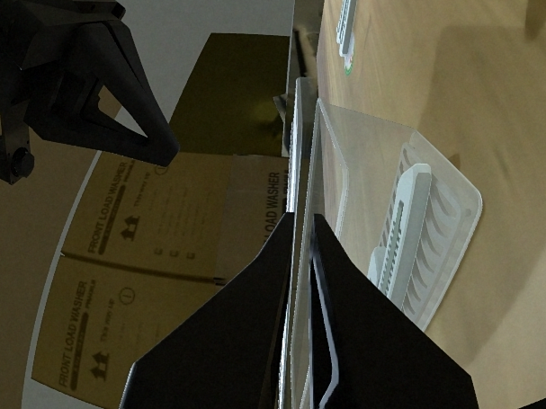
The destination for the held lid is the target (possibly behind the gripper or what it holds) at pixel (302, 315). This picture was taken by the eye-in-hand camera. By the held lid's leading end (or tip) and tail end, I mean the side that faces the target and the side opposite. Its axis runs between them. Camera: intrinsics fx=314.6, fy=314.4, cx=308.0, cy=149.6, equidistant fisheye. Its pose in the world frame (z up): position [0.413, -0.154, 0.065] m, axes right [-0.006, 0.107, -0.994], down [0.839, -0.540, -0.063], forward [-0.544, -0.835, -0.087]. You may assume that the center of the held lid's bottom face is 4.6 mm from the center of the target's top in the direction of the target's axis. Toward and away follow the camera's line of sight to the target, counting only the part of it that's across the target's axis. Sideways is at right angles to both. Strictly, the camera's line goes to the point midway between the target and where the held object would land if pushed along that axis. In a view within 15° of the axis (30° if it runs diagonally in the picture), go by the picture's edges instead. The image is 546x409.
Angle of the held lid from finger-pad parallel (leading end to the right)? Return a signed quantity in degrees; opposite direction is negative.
88
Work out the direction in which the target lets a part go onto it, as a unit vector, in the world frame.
[0.00, 0.00, -1.00]
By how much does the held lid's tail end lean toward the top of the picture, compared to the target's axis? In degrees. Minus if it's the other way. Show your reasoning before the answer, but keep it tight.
Leading end at [296, 306]
10 mm back along its center line: [282, 305]
If it were straight, that would be at [282, 305]
The difference has a component of 0.2 px toward the top of the picture
At about 1.41 px/mm, that's 0.2 / 1.41 = 0.1 mm
Its tail end leans asin(0.1 / 10) = 1° that way, so its leading end points toward the bottom of the picture
=> 1
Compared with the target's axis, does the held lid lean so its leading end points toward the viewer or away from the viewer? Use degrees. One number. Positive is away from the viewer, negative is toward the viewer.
-1
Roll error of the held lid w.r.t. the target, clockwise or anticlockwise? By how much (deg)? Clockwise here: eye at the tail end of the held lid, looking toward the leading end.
Anticlockwise, 1°
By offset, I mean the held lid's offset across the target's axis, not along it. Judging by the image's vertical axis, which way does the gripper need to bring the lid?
Down
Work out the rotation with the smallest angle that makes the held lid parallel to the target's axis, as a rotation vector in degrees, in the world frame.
[-1, 1, 0]
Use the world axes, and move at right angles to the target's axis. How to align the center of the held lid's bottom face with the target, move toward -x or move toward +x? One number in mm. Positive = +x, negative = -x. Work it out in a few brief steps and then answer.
Move toward the bottom of the picture ≈ 6.3 mm, along [1.00, -0.06, 0.00]
Move away from the viewer ≈ 7.6 mm, along [-0.06, -1.00, 0.00]
x: 6.3 × 1.0 + 7.6 × -0.06 = 5.8 mm
=> 5.8
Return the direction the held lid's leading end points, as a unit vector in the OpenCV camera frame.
[1.00, 0.06, 0.06]
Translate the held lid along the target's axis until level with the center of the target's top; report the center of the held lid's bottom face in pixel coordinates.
[303, 306]
